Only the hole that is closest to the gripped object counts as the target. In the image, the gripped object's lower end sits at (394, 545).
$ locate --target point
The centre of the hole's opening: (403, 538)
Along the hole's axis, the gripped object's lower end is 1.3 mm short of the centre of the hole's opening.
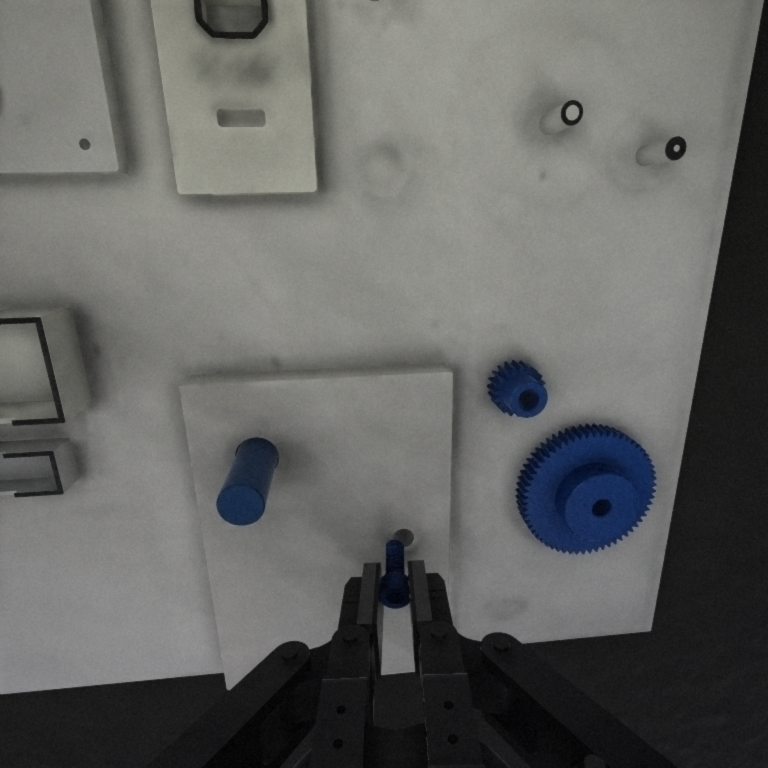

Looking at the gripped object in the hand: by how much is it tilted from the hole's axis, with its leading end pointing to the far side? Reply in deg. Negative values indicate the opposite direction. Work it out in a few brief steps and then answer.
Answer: If it were straight, the gripped object would be seen about 36° from end-on
It's seen about 46° from end-on
Its rear end leans 46 - 36 = 10° to the far side, so its leading end points to the near side
=> -10
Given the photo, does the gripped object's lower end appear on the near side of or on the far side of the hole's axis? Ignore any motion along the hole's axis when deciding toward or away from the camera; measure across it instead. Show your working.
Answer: Leading end at (394, 545), hole at (403, 538)
Gap along the axis ≈ 1.3 mm
Pushed straight in, it lands at (394, 544)
Its miss has a component of 3.7 px to the far side
Scale that way ≈ 1.97 px/mm
Offset = 3.7 / 1.97 = 1.9 mm
=> Far side
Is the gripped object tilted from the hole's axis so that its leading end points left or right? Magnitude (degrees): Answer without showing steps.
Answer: Right, 8°
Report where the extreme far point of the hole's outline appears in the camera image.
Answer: (405, 547)
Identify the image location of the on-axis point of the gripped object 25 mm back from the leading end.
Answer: (395, 595)
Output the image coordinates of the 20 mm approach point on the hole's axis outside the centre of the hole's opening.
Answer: (410, 568)
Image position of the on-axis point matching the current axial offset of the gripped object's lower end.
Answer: (403, 540)
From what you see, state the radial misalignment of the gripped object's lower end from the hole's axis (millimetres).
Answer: 4.6 mm
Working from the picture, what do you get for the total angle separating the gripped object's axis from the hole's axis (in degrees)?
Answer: 12°
